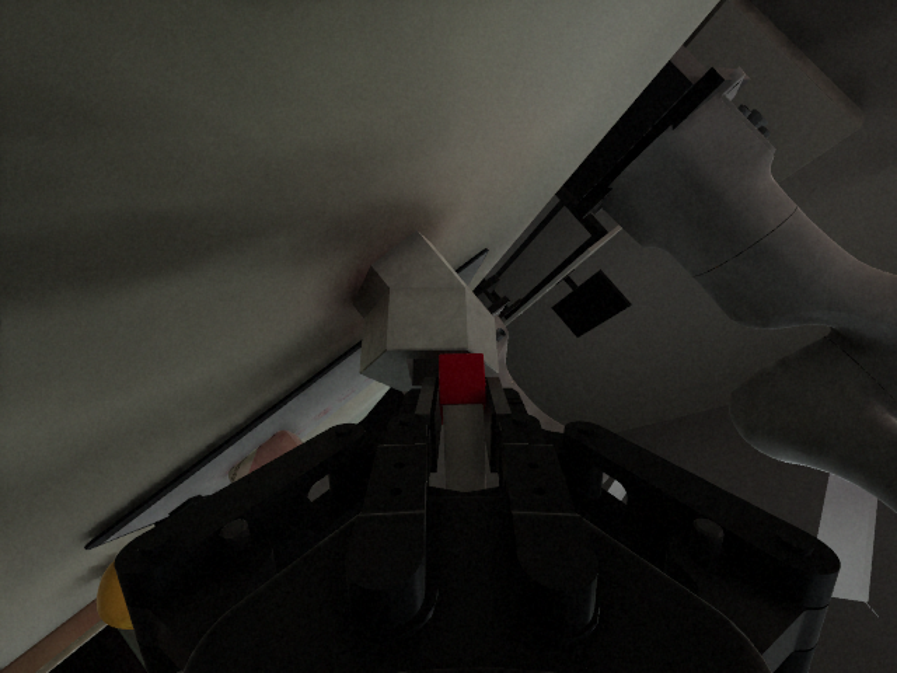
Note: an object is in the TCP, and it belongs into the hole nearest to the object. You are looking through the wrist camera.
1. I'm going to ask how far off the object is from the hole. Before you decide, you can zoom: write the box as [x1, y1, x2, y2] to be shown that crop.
[320, 240, 600, 520]
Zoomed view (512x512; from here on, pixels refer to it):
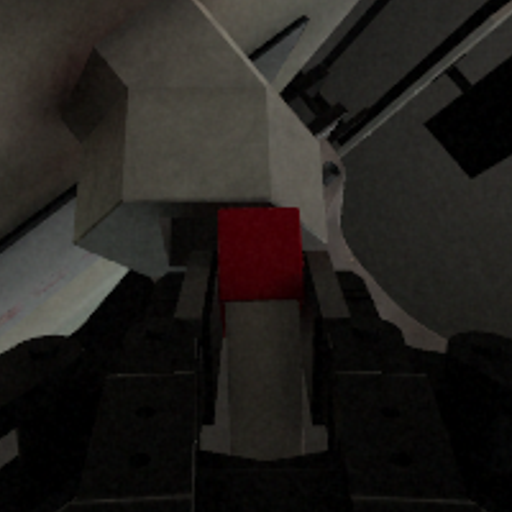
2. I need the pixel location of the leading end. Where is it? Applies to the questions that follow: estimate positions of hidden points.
x=256, y=236
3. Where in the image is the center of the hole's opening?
x=200, y=244
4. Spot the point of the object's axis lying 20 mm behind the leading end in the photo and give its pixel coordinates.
x=259, y=318
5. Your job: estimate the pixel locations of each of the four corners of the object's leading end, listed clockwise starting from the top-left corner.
x=217, y=207, x=299, y=205, x=289, y=260, x=222, y=262
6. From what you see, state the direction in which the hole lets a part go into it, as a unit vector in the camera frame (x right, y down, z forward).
[-0.02, -0.90, 0.43]
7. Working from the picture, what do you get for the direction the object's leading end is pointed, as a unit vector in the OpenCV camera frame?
[-0.02, -0.90, 0.43]
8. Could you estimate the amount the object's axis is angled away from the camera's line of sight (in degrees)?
69 deg
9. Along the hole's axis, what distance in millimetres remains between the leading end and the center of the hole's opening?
3 mm
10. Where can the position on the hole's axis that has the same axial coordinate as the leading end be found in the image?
x=200, y=255
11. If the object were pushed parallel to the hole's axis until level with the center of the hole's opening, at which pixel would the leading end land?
x=256, y=225
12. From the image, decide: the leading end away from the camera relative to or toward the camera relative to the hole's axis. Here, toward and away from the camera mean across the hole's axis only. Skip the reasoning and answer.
toward
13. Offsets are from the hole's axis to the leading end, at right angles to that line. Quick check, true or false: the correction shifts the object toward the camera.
False
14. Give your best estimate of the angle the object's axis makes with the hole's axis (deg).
1 deg
